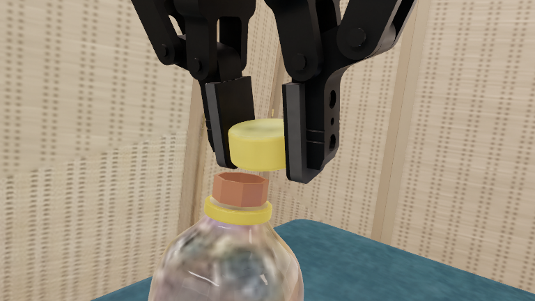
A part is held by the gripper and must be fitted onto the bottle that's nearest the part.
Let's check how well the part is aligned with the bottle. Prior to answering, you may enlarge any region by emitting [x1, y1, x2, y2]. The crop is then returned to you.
[170, 80, 340, 250]
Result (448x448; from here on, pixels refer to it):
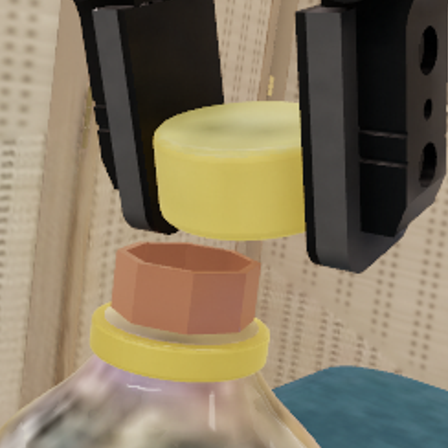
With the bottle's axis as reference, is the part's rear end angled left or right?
Left
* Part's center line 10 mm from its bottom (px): x=250, y=146
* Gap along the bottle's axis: 10.6 mm
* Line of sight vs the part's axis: 69°
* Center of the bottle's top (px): x=189, y=256
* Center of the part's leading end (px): x=253, y=206
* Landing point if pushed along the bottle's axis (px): x=245, y=272
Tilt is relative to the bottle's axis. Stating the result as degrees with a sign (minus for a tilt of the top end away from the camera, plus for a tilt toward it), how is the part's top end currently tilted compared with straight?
+13°
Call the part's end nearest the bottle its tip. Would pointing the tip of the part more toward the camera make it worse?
No
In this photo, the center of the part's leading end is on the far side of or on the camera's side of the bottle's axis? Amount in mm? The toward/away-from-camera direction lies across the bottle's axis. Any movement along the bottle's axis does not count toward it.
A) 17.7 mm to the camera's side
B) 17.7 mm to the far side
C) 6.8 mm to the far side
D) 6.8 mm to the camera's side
D
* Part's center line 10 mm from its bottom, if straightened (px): x=261, y=143
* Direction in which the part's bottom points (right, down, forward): [0.05, 0.94, 0.34]
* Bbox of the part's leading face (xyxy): [161, 175, 346, 244]
